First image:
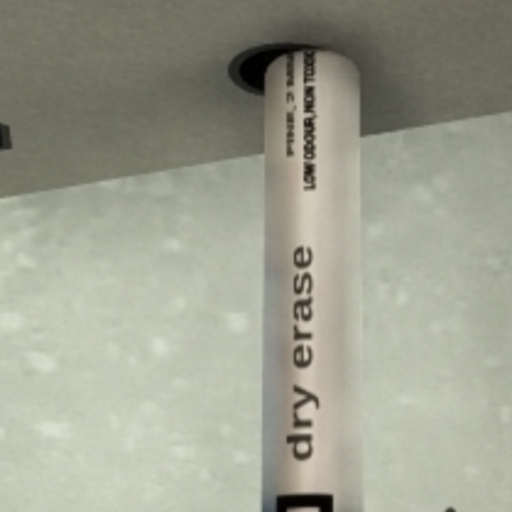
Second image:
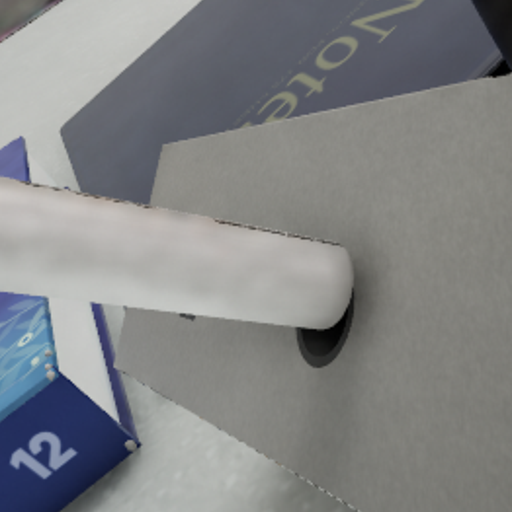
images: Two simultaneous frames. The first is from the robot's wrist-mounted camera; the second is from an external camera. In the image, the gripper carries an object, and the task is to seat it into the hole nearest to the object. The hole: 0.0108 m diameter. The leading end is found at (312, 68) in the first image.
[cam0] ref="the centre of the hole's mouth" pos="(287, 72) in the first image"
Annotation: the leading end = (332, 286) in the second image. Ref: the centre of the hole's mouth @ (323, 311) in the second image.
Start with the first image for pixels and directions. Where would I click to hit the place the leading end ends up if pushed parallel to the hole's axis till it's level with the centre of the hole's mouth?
(312, 52)
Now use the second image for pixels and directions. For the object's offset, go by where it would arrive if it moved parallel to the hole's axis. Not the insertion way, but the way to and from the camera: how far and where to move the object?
4.4 mm farther from the camera
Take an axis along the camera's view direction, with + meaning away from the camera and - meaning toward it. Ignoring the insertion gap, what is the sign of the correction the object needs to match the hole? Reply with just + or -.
+
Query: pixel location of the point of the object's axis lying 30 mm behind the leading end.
(61, 243)
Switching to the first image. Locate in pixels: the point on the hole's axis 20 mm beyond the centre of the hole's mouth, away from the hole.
(284, 238)
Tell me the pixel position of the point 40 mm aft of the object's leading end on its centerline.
(312, 429)
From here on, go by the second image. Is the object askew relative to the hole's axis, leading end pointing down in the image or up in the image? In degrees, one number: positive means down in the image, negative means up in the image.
-0.9
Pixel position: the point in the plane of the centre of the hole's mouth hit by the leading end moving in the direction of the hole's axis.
(347, 288)
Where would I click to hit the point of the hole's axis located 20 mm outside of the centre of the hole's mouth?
(163, 286)
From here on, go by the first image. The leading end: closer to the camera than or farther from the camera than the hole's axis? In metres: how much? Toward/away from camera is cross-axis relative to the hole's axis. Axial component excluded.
Closer, 0.0046 m
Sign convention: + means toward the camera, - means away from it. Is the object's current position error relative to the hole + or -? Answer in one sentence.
The error is +.
